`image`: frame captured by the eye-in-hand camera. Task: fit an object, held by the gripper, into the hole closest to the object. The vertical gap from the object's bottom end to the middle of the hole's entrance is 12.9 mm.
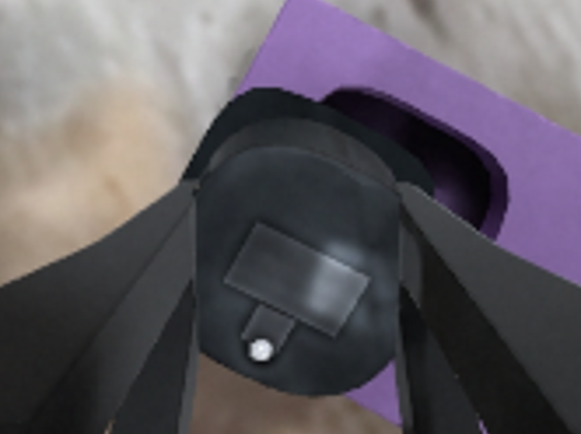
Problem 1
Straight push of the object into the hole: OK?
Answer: No. Swing the object's back end 20° up in the image, pivoting on its leading end. Move the object 14 mm right and 1 mm down in the image. Then guide it straight in.

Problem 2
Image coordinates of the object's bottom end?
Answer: (291, 221)

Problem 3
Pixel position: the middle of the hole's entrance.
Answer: (377, 219)

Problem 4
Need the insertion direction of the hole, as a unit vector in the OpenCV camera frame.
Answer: [0.03, 0.13, 0.99]

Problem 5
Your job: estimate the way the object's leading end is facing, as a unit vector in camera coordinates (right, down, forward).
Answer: [0.03, -0.21, 0.98]

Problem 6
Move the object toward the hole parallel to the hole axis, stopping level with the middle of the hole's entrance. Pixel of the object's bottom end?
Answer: (292, 215)

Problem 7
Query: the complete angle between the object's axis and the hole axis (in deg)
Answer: 20°
